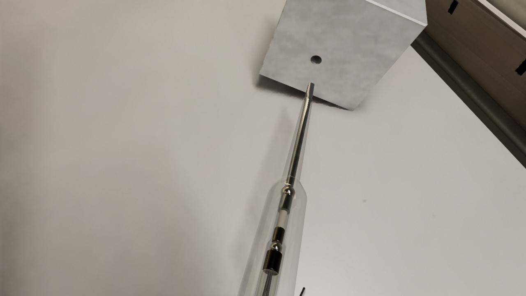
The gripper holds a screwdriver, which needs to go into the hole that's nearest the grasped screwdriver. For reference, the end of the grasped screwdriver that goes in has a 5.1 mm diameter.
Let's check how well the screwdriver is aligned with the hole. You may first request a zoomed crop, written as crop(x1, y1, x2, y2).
crop(250, 40, 360, 150)
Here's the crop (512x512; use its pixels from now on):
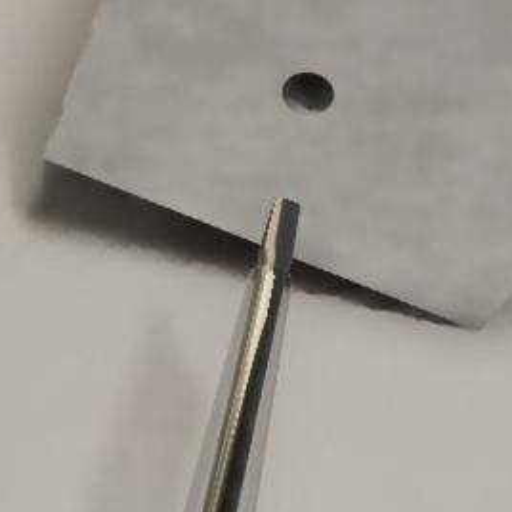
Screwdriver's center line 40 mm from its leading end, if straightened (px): [218, 507]
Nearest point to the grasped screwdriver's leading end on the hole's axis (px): [281, 211]
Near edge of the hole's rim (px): [312, 72]
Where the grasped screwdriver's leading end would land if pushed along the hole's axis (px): [313, 83]
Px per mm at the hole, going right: 8.9
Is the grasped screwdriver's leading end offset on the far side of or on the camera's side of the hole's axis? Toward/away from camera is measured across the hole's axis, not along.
Camera's side
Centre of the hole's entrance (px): [307, 93]
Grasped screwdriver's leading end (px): [287, 201]
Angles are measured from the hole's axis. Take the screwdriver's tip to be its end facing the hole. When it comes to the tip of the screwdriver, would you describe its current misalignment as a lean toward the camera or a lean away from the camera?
Away
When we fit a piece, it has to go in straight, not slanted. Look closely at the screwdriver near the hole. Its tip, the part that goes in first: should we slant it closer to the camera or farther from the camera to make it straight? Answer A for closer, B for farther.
A
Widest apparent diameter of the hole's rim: 52 px
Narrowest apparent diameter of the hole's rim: 42 px
